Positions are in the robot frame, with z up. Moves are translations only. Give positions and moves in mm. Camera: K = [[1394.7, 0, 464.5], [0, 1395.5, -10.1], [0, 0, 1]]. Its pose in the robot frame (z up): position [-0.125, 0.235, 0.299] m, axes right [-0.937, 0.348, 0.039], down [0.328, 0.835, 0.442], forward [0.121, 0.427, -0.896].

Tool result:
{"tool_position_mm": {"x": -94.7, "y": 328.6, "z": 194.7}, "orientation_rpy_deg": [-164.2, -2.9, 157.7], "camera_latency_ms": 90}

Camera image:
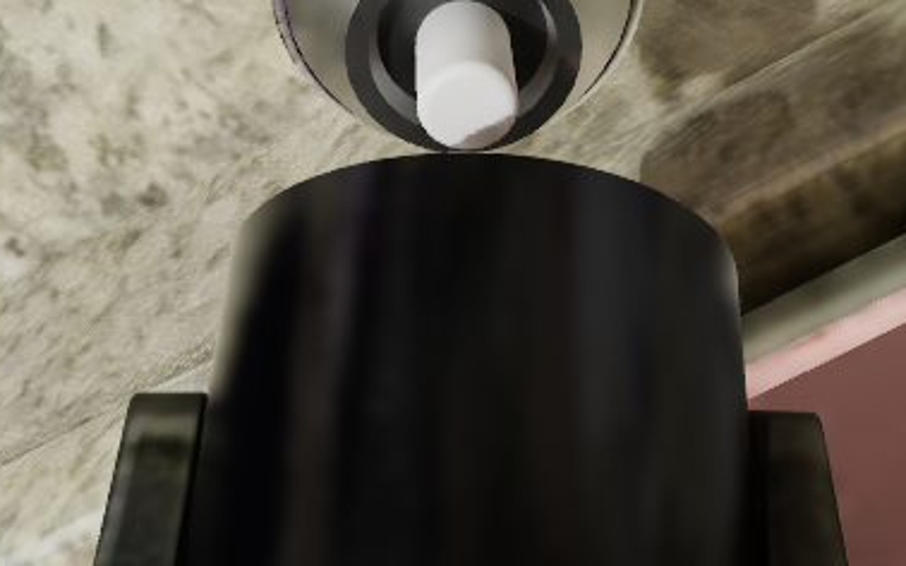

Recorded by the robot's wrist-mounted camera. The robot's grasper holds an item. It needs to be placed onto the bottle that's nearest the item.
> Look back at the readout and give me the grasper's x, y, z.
{"x": -94.7, "y": 328.6, "z": 194.7}
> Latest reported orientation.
[-164.2, -2.9, 157.7]
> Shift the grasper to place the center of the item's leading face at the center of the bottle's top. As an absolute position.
{"x": -96.2, "y": 323.5, "z": 169.8}
